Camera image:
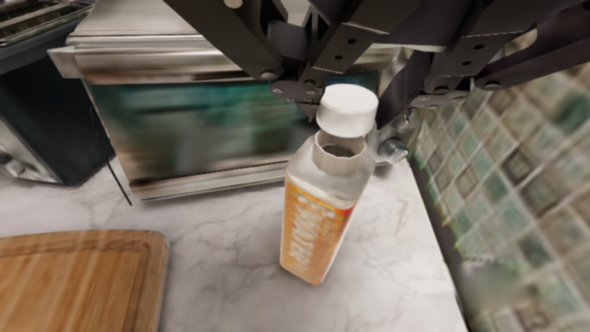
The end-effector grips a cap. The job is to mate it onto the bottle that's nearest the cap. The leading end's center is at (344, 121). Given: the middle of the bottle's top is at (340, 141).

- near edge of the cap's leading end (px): (339, 137)
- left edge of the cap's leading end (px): (316, 116)
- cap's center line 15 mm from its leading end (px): (347, 103)
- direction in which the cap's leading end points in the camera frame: [-0.03, 0.74, 0.68]
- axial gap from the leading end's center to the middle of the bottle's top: 4 mm
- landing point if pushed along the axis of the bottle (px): (343, 126)
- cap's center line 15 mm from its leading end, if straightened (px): (348, 104)
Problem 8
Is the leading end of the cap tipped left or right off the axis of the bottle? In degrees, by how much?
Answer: 4° right
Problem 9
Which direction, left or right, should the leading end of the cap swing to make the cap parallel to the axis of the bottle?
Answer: left
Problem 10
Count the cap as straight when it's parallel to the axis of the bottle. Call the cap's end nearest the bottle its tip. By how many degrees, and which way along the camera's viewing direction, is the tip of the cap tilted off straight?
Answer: 2° toward the camera
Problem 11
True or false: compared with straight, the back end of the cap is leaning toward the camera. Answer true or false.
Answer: false
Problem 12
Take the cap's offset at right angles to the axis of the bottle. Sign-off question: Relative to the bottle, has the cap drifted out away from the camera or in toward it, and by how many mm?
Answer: Out away from the camera, 18 mm
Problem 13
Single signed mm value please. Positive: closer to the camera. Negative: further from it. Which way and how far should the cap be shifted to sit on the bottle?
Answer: 18
